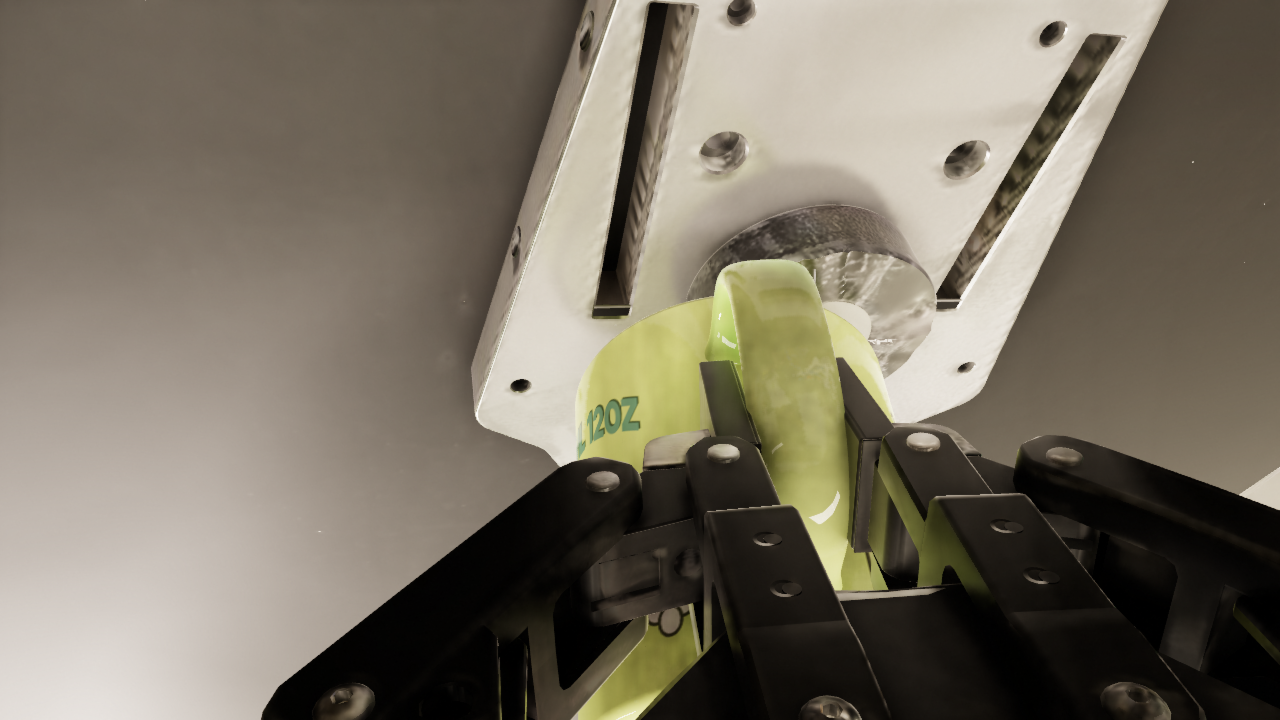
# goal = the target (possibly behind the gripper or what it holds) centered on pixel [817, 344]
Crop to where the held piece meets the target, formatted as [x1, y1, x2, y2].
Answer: [450, 0, 1110, 660]
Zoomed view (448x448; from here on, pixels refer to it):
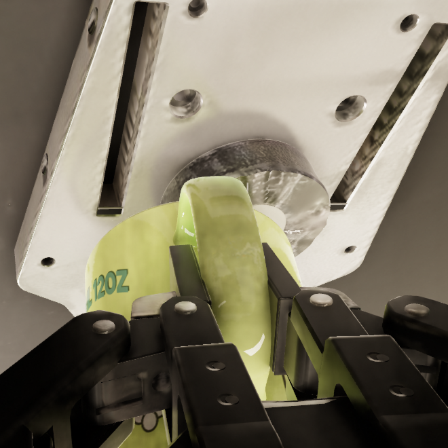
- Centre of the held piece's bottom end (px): (188, 272)
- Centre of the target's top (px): (249, 233)
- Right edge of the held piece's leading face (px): (290, 245)
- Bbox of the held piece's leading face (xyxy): [85, 198, 290, 330]
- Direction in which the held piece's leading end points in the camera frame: [-0.05, -0.74, 0.67]
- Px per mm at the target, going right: 2.4
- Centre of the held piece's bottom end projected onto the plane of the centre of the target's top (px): (181, 252)
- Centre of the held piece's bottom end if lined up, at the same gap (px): (258, 253)

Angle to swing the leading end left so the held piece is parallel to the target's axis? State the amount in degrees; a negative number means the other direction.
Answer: 6.8

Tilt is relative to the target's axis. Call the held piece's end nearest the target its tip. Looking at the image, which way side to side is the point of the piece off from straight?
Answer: Right

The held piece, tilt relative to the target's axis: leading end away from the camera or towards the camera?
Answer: Away

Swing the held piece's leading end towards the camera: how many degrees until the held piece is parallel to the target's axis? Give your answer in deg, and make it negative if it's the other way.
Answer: 4.8
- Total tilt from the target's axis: 8.3°
